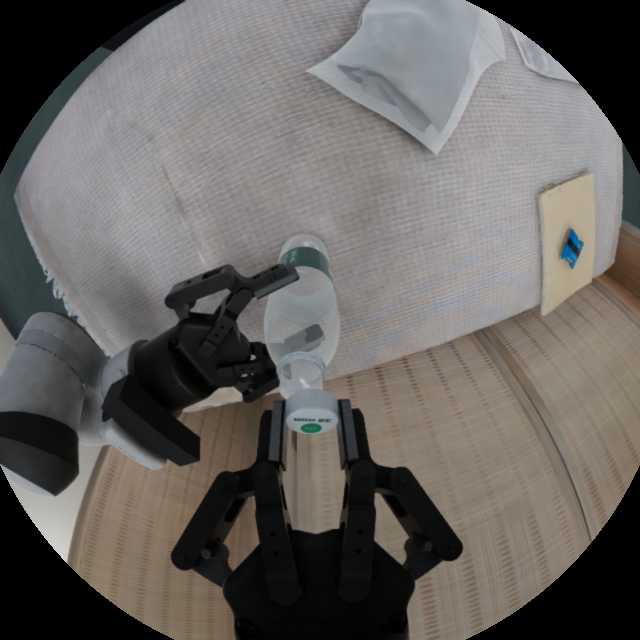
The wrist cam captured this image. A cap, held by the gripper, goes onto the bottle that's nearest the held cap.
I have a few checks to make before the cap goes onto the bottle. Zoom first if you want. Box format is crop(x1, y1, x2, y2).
crop(260, 350, 360, 450)
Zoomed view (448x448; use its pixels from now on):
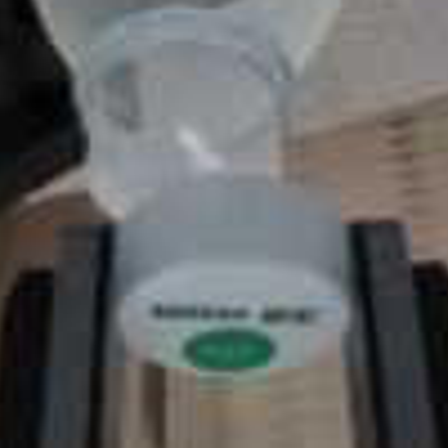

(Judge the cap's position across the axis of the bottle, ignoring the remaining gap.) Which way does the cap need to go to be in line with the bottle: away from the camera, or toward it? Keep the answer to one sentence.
It needs to go toward the camera.

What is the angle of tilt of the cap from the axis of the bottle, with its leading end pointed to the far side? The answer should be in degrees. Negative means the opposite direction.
0

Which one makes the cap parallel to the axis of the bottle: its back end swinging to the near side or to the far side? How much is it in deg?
0°

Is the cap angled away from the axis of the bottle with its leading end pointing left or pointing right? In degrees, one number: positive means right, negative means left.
0
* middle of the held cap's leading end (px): [231, 242]
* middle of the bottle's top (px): [183, 182]
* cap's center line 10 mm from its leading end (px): [233, 305]
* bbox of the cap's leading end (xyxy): [115, 172, 347, 301]
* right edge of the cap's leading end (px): [347, 239]
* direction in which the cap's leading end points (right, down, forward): [-0.05, -0.58, 0.81]
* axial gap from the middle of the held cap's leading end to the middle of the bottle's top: 0.56 cm
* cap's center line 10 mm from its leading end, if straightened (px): [233, 304]
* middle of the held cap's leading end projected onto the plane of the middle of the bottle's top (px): [230, 209]
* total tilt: 1°
